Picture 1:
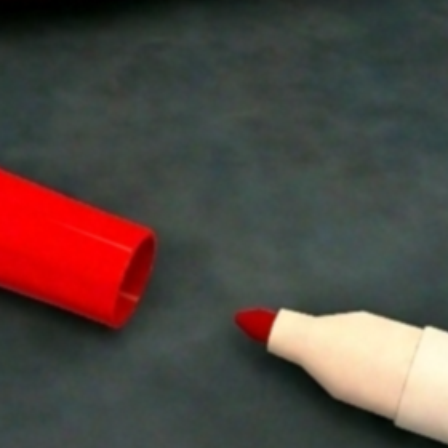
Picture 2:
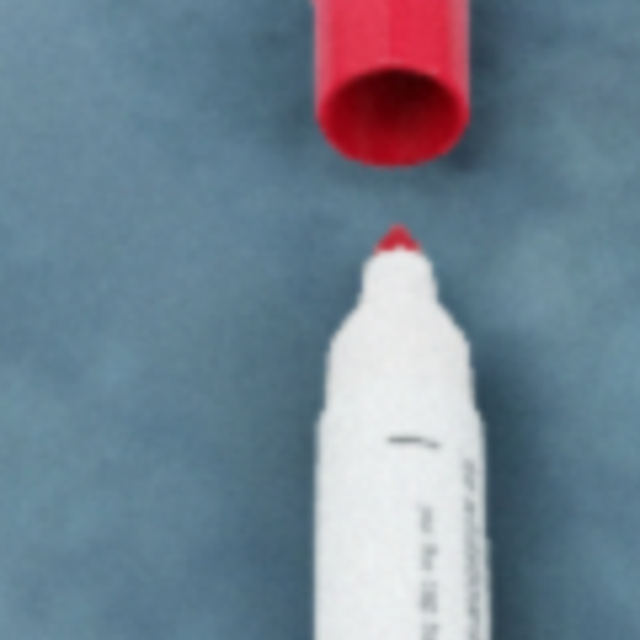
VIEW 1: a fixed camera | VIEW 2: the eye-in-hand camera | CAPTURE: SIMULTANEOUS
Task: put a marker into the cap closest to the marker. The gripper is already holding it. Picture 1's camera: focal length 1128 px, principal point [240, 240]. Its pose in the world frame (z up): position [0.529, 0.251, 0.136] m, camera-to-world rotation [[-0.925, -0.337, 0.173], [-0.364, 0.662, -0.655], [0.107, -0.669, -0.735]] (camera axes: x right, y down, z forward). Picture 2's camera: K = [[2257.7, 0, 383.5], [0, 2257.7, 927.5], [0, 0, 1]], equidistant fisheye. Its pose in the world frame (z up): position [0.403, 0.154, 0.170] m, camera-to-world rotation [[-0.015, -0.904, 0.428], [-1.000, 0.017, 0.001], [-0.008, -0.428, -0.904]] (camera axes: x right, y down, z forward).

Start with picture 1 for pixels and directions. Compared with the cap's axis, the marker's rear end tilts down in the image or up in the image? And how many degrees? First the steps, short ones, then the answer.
Leading end at [236, 317]
20 mm back along its center line: [368, 361]
If it were straight, that would be at [367, 366]
The difference has a component of 5.4 px up in the image
At about 7.12 px/mm, that's 5.4 / 7.12 = 0.8 mm
Its rear end leans asin(0.8 / 20) = 2° that way, so its leading end points down in the image
Answer: Up, 2°
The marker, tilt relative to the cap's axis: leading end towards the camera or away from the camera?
Away
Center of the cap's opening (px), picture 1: [135, 279]
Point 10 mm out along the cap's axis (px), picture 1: [197, 303]
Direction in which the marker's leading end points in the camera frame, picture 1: [-0.93, -0.29, 0.23]
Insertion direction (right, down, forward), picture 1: [-0.93, -0.34, 0.17]
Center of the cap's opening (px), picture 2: [393, 117]
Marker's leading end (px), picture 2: [397, 231]
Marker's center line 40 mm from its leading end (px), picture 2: [401, 548]
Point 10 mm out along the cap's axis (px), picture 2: [395, 187]
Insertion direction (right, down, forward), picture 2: [-0.02, -0.90, 0.43]
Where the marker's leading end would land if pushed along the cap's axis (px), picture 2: [394, 117]
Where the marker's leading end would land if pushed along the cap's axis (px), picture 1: [135, 278]
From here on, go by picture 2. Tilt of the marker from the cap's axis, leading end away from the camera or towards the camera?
Away
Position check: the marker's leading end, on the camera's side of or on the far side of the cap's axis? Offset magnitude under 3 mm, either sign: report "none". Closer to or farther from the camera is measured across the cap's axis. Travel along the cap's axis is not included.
none
